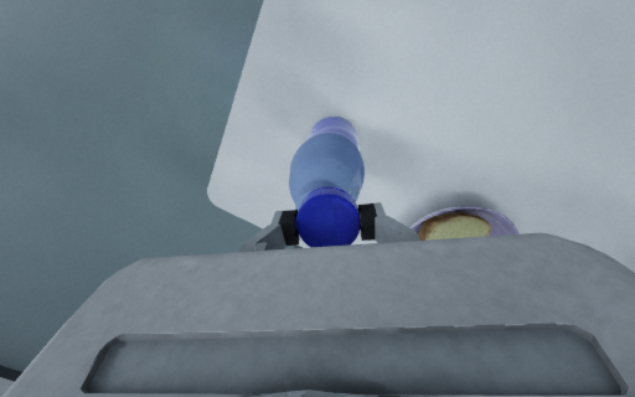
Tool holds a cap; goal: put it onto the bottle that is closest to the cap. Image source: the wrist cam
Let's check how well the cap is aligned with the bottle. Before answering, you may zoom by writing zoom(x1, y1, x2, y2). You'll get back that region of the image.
zoom(270, 160, 400, 290)
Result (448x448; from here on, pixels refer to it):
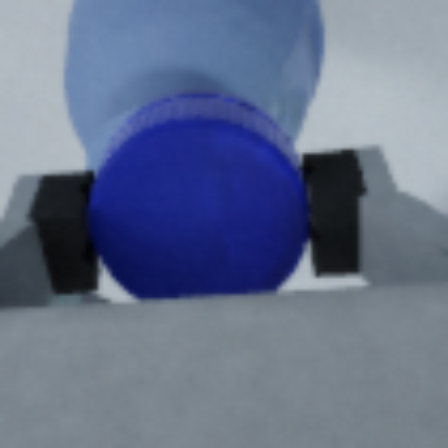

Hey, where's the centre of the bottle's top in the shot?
(168, 179)

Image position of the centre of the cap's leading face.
(200, 186)

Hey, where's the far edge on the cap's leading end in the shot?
(186, 276)

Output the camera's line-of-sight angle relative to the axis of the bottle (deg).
32.3

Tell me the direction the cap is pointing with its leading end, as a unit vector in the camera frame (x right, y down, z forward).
[0.08, -0.30, 0.95]

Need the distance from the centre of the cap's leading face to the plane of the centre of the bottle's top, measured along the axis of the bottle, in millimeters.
4.3

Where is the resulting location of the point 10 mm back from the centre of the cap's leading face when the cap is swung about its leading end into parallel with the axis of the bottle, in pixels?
(197, 215)

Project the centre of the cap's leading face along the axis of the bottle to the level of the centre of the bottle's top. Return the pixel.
(201, 175)

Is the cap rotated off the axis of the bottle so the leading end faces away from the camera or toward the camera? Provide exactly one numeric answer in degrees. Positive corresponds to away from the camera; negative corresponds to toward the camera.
10.6

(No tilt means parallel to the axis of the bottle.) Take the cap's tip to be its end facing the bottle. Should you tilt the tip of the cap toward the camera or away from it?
toward

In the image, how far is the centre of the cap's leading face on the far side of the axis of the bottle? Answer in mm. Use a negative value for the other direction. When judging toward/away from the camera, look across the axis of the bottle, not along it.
-2.1

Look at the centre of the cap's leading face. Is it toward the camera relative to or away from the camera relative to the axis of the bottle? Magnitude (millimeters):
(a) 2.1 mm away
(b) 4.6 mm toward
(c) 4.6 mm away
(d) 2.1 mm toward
d

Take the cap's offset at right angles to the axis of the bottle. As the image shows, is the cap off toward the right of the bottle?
Yes
